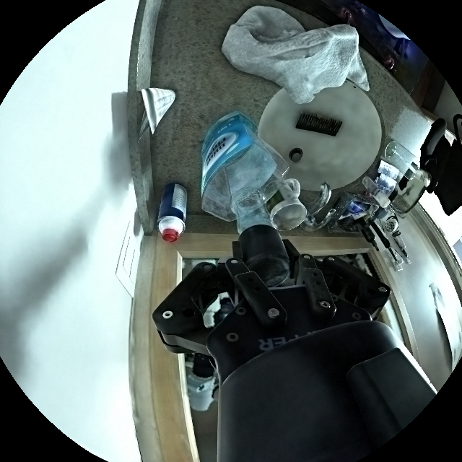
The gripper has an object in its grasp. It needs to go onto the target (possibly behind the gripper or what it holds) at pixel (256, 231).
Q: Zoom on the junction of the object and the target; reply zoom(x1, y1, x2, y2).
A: zoom(200, 210, 310, 320)
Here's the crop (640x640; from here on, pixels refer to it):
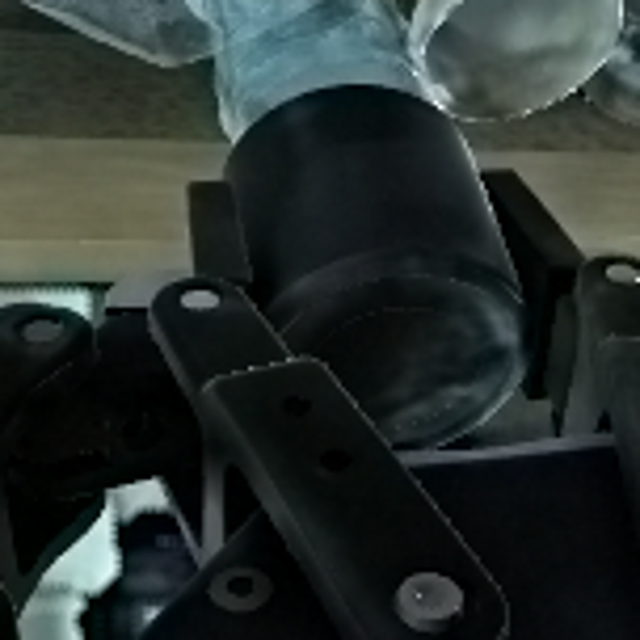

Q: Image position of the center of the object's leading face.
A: (347, 189)

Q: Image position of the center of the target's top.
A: (332, 126)

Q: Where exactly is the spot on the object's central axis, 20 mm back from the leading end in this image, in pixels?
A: (367, 267)

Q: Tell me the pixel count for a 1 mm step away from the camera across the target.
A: 3.6

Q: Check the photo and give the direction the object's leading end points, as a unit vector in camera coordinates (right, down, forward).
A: [-0.03, -0.54, 0.84]

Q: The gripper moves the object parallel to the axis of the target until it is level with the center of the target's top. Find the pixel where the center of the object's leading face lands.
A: (332, 137)

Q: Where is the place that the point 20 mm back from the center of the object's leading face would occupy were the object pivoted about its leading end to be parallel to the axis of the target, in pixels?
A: (375, 292)

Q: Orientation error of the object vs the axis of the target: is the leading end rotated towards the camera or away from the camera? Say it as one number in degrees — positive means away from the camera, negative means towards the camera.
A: +19

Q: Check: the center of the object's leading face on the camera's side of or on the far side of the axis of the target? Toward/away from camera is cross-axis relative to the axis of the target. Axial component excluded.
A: Far side

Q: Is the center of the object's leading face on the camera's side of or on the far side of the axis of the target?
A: Far side

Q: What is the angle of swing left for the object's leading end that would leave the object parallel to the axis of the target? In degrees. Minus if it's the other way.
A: 0

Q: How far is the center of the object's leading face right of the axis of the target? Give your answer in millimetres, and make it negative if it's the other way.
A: -0.5
